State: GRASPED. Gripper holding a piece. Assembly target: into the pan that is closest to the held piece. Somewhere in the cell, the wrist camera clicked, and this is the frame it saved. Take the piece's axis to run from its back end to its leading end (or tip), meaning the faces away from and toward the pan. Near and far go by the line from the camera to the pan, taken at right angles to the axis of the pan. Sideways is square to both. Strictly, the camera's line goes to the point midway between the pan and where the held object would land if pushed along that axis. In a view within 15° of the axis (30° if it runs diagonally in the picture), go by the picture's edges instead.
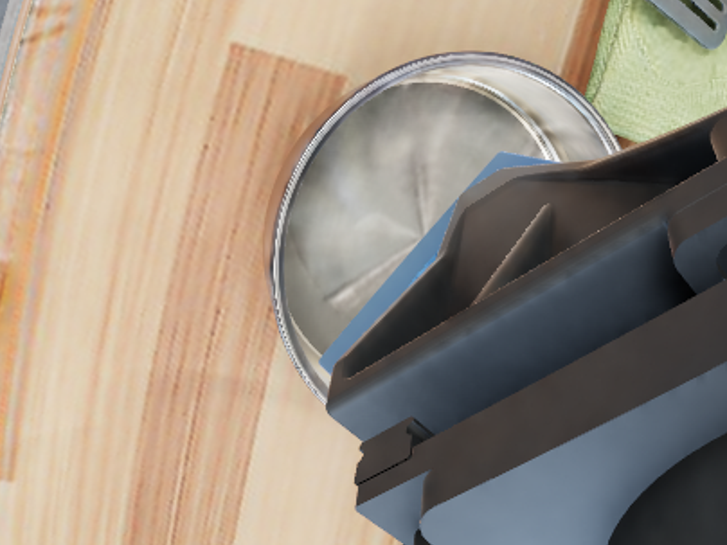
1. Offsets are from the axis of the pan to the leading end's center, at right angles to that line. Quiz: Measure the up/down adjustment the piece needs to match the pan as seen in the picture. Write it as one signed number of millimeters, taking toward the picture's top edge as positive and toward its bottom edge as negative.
+10 mm
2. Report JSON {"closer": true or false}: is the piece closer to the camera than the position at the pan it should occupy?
{"closer": true}
